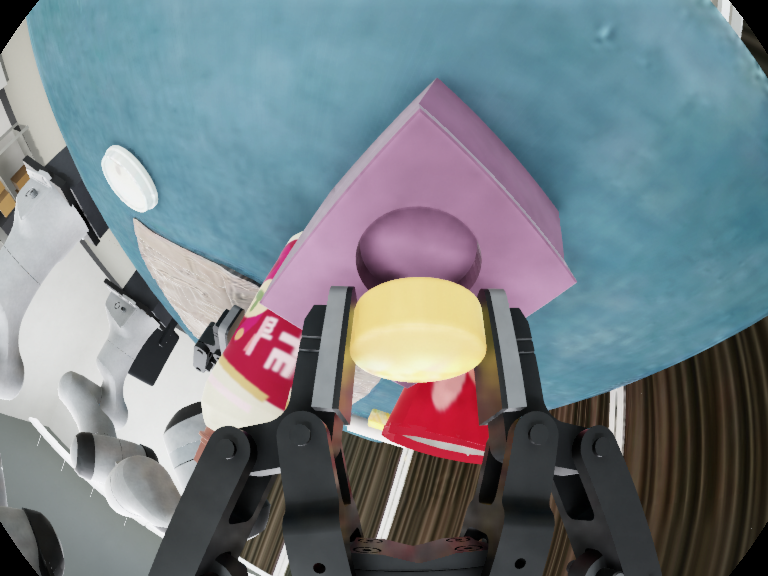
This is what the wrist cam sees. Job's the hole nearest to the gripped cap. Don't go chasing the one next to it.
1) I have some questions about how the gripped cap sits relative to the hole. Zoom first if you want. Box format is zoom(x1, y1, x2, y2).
zoom(240, 170, 510, 440)
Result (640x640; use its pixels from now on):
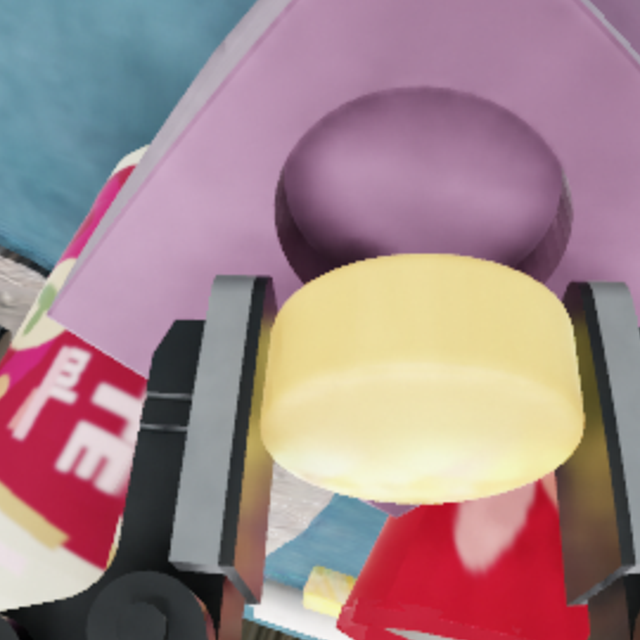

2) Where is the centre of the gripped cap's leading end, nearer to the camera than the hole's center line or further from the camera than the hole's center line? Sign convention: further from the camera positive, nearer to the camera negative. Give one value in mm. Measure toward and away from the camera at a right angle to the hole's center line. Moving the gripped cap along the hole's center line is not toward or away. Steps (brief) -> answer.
Leading end at (424, 335), hole at (423, 223)
Gap along the axis ≈ 19.5 mm
Pushed straight in, it lands at (423, 245)
Its miss has a component of 22.1 px further from the camera
Scale that way ≈ 5.5 px/mm
Offset = 22.1 / 5.5 = 4.0 mm
Answer: 4.0

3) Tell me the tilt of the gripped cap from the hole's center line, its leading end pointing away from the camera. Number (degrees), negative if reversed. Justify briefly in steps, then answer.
Leading end at (424, 335)
10 mm back along its center line: (425, 405)
If it were straight, that would be at (424, 393)
The difference has a component of 13.6 px further from the camera
At about 5.48 px/mm, that's 13.6 / 5.48 = 2.5 mm
Its rear end leans asin(2.5 / 10) = 14° that way, so its leading end points nearer to the camera
Answer: -14
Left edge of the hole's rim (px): (274, 226)
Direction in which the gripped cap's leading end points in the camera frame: [0.04, -0.80, 0.59]
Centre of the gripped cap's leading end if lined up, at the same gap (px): (424, 312)
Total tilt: 14°
